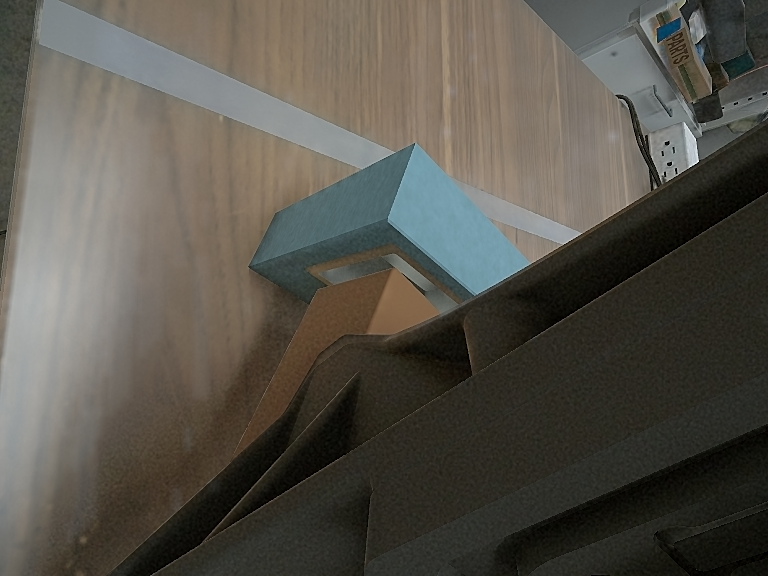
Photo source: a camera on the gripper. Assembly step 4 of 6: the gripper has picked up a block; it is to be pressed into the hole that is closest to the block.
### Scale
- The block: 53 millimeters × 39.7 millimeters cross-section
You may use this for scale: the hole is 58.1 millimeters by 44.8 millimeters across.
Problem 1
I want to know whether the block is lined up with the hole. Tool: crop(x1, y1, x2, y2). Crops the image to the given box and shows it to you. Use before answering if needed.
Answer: crop(270, 150, 590, 470)
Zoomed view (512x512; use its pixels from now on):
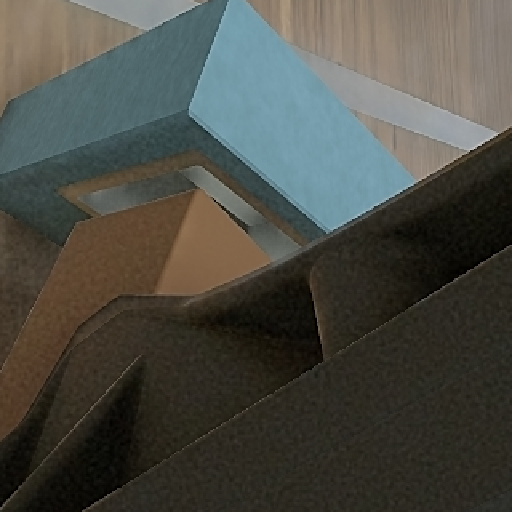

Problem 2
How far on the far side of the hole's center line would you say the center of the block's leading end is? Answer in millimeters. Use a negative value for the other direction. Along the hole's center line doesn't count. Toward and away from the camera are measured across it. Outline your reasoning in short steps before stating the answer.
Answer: Leading end at (208, 273), hole at (215, 244)
Gap along the axis ≈ 10.0 mm
Pushed straight in, it lands at (219, 235)
Its miss has a component of 9.5 px towards the camera
Scale that way ≈ 1.66 px/mm
Offset = 9.5 / 1.66 = 5.7 mm
=> -5.7

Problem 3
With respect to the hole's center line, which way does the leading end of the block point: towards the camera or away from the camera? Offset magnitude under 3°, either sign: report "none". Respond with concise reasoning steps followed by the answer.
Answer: If it were straight, the block would be seen about 69° from end-on
It's seen about 61° from end-on
Its tail end leans 69 - 61 = 8° towards the camera, so its leading end points away from the camera
=> away

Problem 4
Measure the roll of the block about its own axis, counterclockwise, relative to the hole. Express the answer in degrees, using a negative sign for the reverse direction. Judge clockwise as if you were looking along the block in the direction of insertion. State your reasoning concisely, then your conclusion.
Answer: Across its leading end, its midline runs from (132, 203) to (271, 332)
Matched to the hole, that would run from (130, 204) to (274, 332)
So it's rolled about 2° clockwise
=> -2

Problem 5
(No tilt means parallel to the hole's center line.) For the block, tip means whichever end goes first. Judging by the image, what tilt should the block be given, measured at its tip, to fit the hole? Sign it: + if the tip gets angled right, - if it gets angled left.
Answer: -2°

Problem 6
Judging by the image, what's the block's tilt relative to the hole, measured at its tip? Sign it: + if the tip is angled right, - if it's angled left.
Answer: 2°
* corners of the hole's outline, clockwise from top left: (74, 197), (199, 164), (358, 292), (226, 299)
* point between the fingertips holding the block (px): (208, 399)
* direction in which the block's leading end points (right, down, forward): [0.32, -0.78, 0.54]
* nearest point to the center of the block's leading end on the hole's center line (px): (204, 281)
